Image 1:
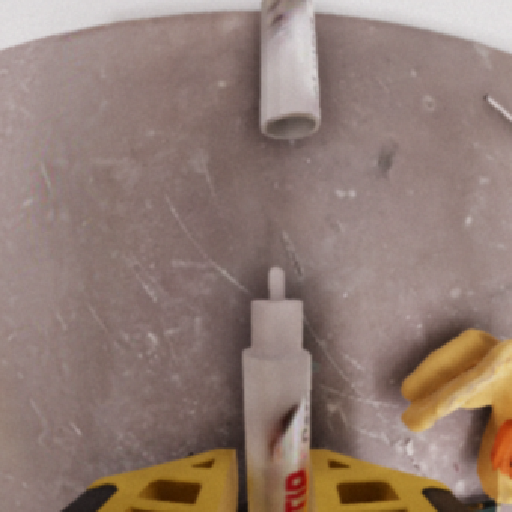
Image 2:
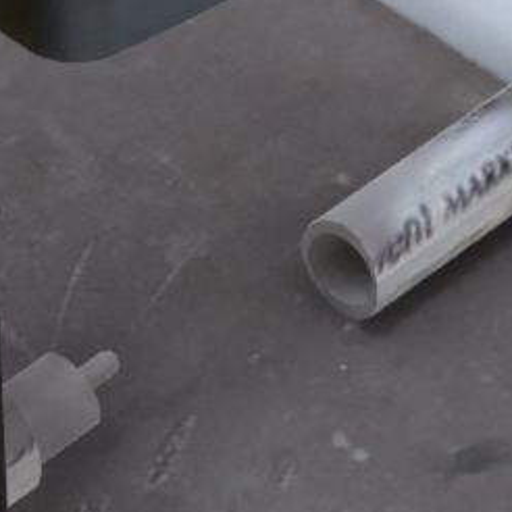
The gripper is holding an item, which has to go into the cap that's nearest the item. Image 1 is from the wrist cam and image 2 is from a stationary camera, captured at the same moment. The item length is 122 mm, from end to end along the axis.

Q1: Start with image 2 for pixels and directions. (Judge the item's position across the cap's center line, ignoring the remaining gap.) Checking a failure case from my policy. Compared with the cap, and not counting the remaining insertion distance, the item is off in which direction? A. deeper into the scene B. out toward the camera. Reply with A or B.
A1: B
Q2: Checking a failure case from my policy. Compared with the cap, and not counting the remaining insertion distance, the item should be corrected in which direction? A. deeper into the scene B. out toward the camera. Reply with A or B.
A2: A
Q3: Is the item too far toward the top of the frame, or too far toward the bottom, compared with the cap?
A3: Too far toward the top
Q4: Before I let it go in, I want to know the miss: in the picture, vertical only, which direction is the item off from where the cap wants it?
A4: Up
